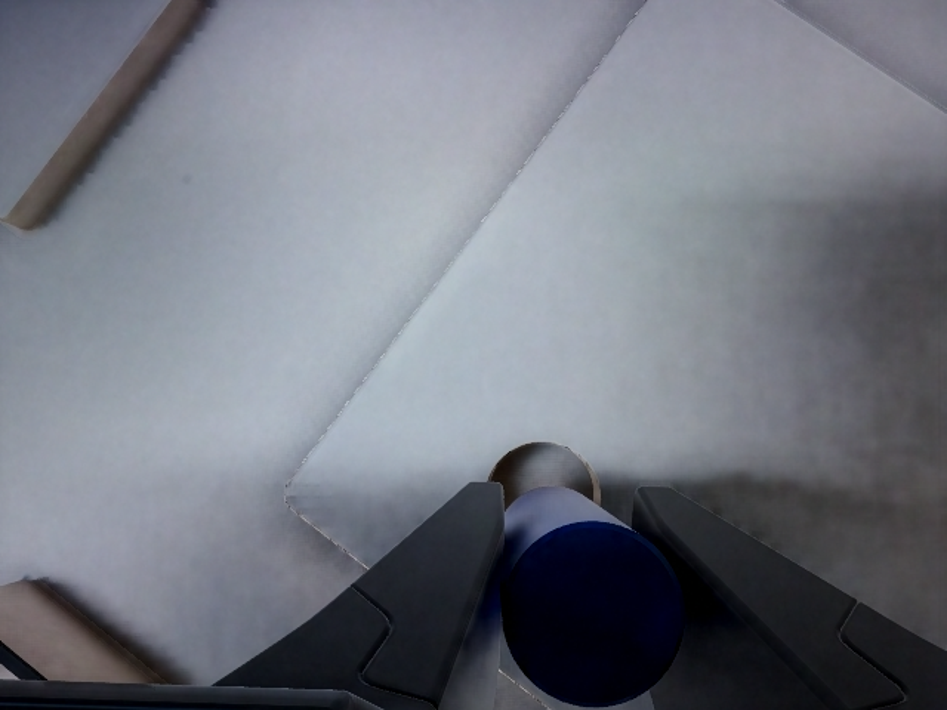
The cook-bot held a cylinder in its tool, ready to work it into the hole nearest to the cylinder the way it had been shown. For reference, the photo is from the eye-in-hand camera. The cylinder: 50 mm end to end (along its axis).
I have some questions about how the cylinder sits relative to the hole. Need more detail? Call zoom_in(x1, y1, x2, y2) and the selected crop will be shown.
zoom_in(410, 360, 760, 710)
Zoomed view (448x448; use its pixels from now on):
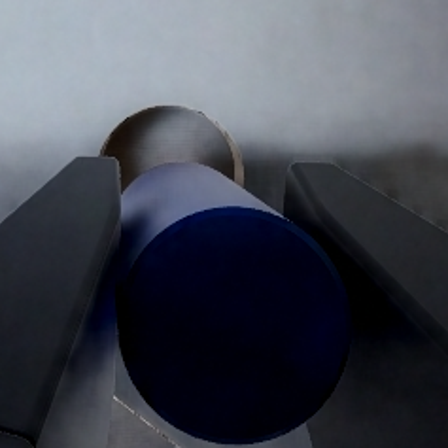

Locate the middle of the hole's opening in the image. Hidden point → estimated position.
[169, 179]

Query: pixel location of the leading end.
[182, 234]

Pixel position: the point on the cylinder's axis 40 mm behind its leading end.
[218, 297]

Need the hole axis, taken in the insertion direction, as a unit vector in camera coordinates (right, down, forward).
[0.06, 0.08, 0.99]

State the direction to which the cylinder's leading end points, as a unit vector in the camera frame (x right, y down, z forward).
[0.02, 0.08, 1.00]

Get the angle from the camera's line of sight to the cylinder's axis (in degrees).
8°

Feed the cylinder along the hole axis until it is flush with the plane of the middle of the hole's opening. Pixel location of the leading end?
[181, 231]

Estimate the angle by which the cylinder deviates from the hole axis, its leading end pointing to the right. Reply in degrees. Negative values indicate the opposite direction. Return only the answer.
-3

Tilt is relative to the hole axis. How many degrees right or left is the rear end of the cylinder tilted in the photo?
3° right.

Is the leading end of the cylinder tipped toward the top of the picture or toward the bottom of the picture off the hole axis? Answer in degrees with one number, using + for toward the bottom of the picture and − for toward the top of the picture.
0

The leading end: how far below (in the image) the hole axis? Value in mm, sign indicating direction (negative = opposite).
6

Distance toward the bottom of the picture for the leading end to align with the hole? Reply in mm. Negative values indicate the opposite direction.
-6
